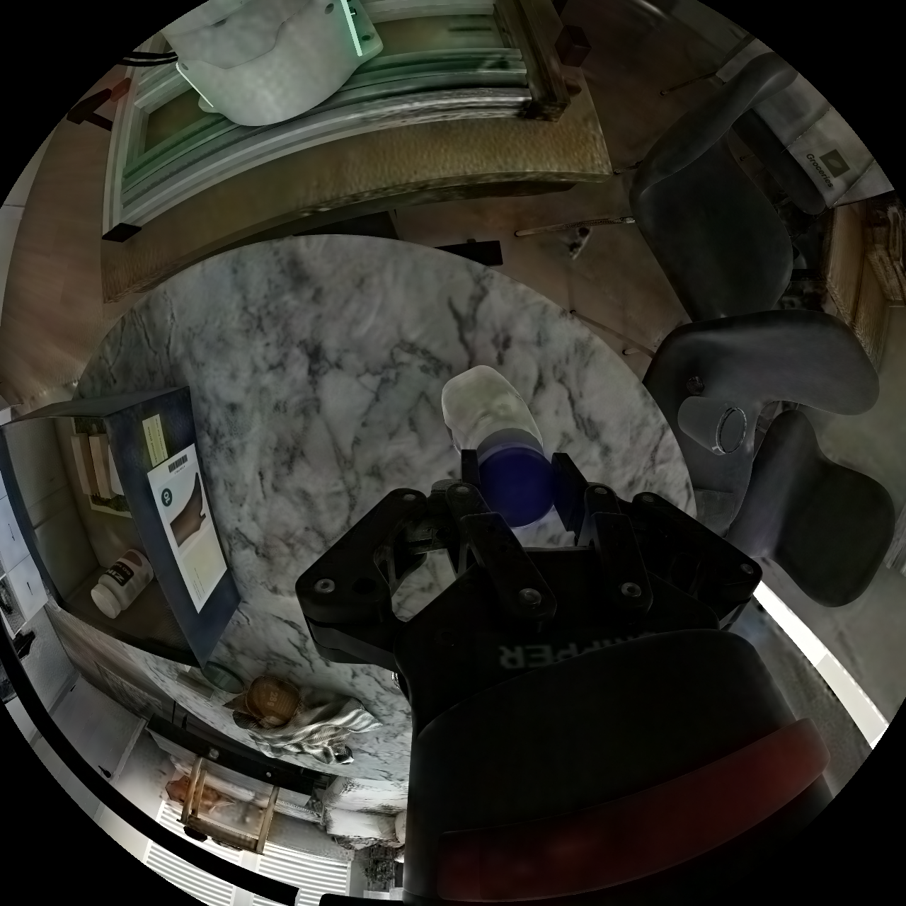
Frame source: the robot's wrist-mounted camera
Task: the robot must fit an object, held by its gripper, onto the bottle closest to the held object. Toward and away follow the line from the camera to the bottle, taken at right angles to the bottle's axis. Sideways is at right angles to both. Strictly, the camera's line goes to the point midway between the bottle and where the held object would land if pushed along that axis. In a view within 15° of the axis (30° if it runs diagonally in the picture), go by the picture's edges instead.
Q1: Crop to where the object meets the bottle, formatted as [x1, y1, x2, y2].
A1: [420, 400, 560, 540]
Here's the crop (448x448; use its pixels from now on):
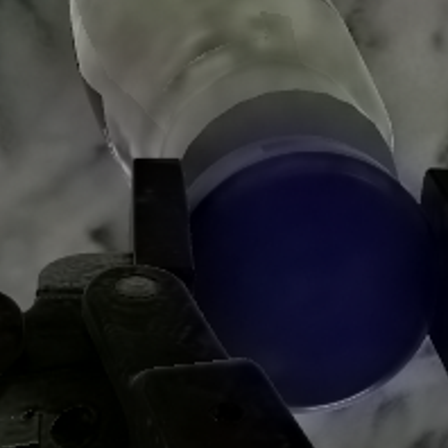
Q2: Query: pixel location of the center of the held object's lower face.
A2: (291, 258)
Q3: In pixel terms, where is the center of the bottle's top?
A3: (286, 200)
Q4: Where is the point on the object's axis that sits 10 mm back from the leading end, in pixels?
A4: (301, 277)
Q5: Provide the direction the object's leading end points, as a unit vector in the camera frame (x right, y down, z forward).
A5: [0.01, -0.20, 0.98]
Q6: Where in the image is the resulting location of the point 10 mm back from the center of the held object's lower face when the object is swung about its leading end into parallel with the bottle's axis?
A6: (305, 285)
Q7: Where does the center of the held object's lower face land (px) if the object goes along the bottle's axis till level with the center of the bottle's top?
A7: (285, 246)
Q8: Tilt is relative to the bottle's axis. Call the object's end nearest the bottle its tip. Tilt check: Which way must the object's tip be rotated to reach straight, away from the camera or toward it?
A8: The tip must be rotated 9° toward the camera.
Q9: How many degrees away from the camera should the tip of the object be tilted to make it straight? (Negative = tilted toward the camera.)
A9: -9°
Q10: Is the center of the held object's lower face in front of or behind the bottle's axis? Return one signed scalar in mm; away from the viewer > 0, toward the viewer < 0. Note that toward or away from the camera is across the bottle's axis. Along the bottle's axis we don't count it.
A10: 7
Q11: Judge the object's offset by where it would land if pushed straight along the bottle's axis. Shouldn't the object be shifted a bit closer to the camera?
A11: Yes
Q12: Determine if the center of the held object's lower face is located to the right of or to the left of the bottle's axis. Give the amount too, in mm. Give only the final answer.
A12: 3 mm left
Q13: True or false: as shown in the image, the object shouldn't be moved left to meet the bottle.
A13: True
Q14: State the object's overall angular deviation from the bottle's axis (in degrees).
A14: 9
